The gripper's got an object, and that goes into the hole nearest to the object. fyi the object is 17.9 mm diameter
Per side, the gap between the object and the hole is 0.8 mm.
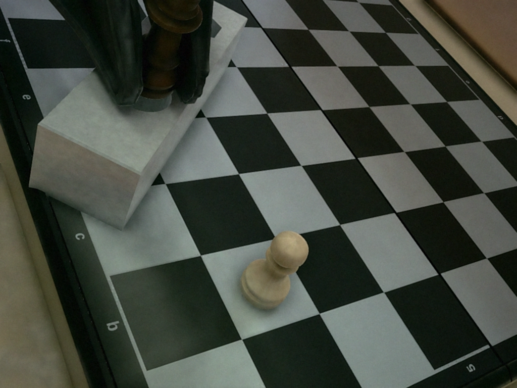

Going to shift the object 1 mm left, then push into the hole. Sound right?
No. Swing the object's tail end 9 degrees away from the camera, pivoting on its lower end. Then make that move, and push it straight in.
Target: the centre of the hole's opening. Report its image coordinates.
(142, 91)
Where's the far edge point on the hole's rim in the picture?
(147, 74)
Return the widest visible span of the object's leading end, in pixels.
55 px
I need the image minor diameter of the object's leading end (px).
38 px
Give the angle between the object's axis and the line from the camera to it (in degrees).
44 degrees
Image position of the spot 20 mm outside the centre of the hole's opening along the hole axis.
(157, 42)
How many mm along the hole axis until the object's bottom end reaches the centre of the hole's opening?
5 mm
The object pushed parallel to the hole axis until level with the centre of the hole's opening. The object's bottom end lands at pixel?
(145, 92)
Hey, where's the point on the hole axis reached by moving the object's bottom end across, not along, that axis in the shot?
(146, 78)
